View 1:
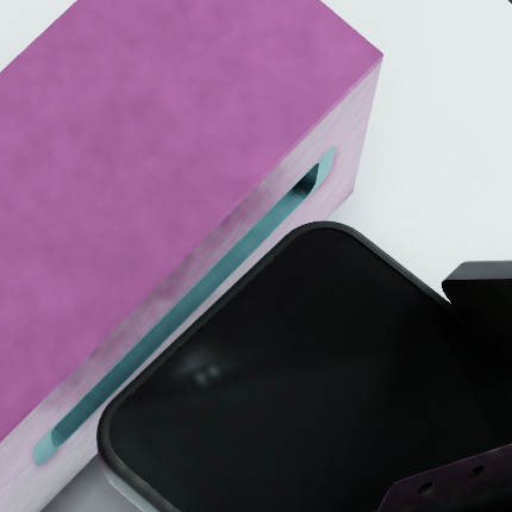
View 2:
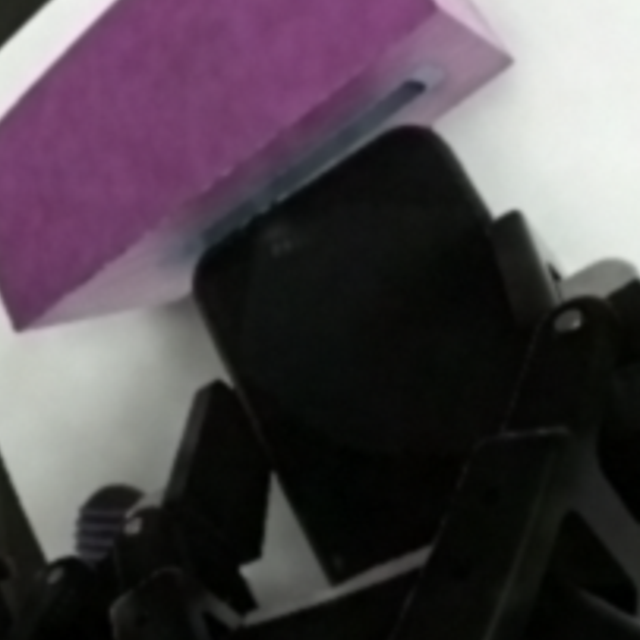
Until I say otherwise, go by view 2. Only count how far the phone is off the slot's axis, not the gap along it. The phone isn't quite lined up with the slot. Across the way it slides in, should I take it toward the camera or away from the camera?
toward
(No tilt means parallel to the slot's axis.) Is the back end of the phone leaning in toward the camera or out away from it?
toward
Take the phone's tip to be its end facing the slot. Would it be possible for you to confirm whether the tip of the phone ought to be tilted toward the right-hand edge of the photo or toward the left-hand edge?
It ought to be tilted toward the left-hand edge.
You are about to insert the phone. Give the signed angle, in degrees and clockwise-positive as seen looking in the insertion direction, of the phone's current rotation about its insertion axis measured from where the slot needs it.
+7.4°
